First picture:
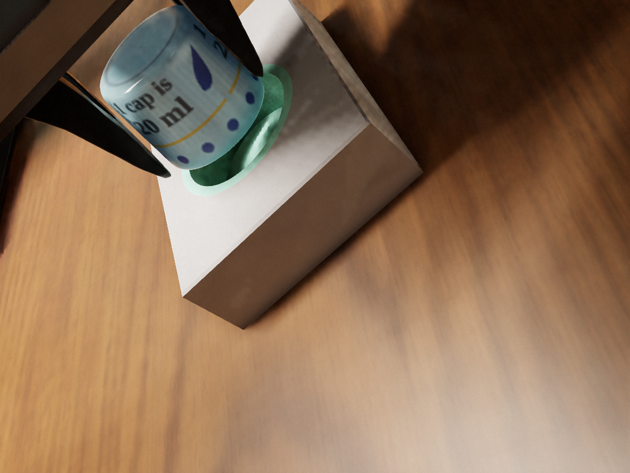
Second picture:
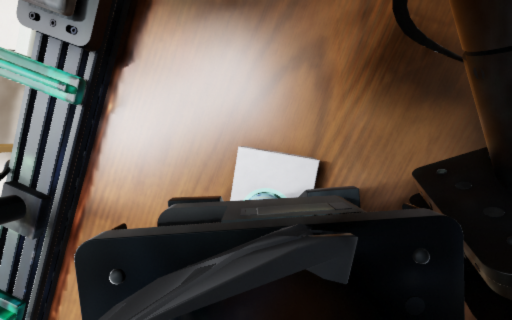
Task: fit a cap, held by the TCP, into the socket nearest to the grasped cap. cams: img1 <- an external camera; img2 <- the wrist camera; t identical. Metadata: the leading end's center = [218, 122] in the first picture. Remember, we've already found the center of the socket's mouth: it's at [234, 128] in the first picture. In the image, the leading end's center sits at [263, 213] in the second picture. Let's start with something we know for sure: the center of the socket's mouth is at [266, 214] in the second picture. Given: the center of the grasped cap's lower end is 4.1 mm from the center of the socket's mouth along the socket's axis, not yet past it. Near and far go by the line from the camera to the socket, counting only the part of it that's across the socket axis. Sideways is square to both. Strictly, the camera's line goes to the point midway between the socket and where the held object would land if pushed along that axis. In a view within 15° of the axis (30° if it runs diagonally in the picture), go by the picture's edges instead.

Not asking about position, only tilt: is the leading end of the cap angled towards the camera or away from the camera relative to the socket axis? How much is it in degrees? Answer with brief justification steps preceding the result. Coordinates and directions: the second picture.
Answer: Leading end at [263, 213]
10 mm back along its center line: [264, 218]
If it were straight, that would be at [262, 218]
The difference has a component of 0.3 px towards the camera
At about 1.3 px/mm, that's 0.3 / 1.3 = 0.2 mm
Its tail end leans asin(0.2 / 10) = 1° that way, so its leading end points away from the camera
So: away, 1°
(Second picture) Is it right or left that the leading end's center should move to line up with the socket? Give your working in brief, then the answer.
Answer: Leading end at [263, 213], socket at [266, 214]
Gap along the axis ≈ 4.1 mm
Pushed straight in, it lands at [264, 212]
Its miss has a component of 2.4 px left
Scale that way ≈ 1.24 px/mm
Offset = 2.4 / 1.24 = 1.9 mm
So: right
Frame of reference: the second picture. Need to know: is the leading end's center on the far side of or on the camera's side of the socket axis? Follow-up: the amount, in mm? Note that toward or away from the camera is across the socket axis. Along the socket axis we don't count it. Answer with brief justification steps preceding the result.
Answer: The second picture: leading end at [263, 213], socket at [266, 214]
The first picture: leading end at [218, 122], socket at [234, 128]
Let g be the gap along the axis, d the offset away from the second picture's camera, and s the offset to the right in the second picture
s ≈ -2.0 mm
In the second picture it looks 0.1 mm out along the axis: 0.36 g + 0.93 d + 0.02 s = 0.1
In the first picture it looks 4.5 mm out along the axis: 0.88 g - 0.45 d - 0.15 s = 4.5
Solving: g = 4.0 mm, d = -1.4 mm
So: camera's side, 1.4 mm
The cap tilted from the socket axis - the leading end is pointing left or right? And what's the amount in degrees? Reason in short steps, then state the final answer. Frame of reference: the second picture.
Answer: Leading end at [263, 213]
10 mm back along its center line: [264, 218]
If it were straight, that would be at [262, 218]
The difference has a component of 1.4 px right
At about 1.36 px/mm, that's 1.4 / 1.36 = 1.0 mm
Its tail end leans asin(1.0 / 10) = 6° that way, so its leading end points left
So: left, 6°
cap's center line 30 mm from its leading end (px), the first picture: [141, 48]
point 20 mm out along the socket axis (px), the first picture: [180, 87]
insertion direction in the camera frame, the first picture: [0.64, 0.45, 0.62]
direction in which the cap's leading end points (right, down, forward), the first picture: [0.57, 0.53, 0.63]
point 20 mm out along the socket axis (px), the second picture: [264, 224]
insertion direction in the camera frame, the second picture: [0.12, -0.10, 0.99]
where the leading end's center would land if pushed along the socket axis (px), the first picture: [228, 130]
